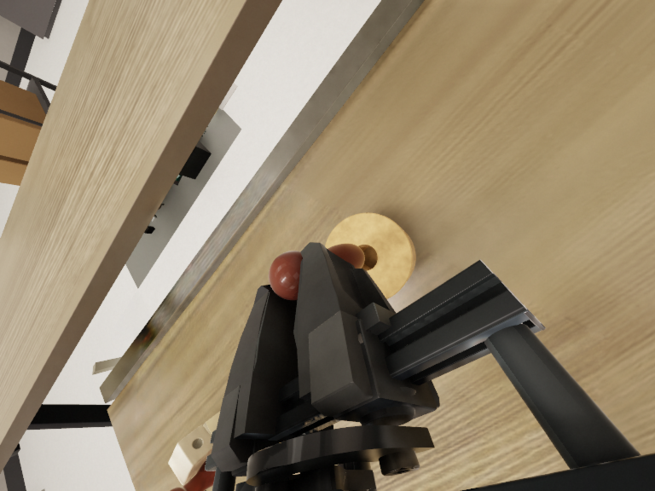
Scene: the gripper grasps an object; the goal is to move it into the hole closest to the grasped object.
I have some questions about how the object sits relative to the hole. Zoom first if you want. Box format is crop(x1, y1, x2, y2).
crop(310, 200, 410, 300)
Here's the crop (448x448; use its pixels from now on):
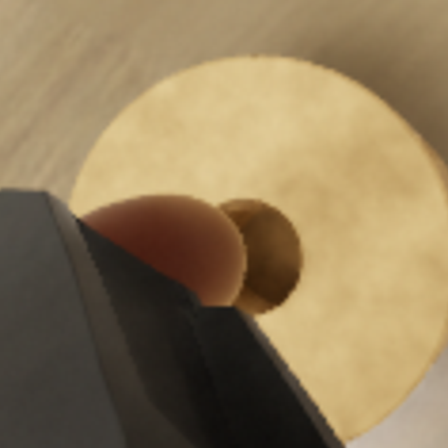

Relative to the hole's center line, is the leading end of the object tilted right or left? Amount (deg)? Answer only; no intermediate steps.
3° right

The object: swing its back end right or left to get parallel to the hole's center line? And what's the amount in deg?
3° right

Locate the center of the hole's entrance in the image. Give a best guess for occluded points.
(243, 257)

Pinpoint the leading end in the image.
(190, 258)

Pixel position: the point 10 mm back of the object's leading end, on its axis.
(163, 266)

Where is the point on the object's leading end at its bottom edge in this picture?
(192, 318)

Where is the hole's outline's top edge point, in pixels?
(243, 198)

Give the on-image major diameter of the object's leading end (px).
121

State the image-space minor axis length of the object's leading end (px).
112

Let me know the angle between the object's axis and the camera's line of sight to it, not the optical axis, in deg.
21

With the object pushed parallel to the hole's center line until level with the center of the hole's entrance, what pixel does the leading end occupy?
(252, 254)

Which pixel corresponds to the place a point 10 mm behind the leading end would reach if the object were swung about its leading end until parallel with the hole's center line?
(167, 259)
